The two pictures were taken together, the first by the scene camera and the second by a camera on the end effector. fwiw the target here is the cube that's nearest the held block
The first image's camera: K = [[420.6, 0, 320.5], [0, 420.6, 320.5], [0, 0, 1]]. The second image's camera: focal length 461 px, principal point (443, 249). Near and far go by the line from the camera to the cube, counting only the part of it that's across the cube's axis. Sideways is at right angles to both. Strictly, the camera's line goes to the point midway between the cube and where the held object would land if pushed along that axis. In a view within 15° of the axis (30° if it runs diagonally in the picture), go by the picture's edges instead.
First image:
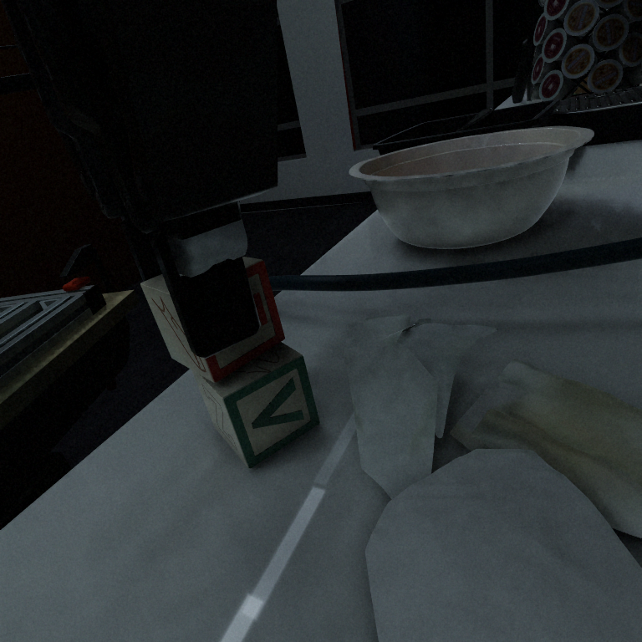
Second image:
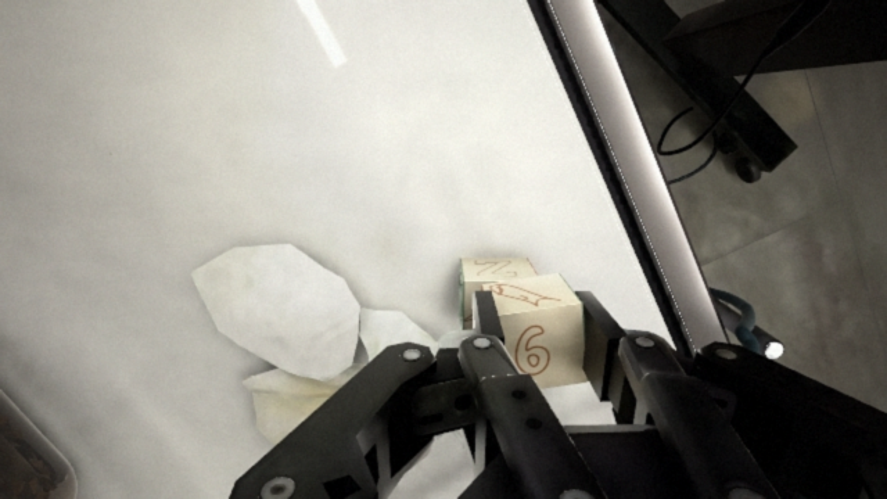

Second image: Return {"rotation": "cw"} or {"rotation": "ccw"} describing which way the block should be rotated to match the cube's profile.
{"rotation": "cw"}

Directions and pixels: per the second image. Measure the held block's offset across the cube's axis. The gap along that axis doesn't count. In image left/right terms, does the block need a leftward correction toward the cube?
Yes
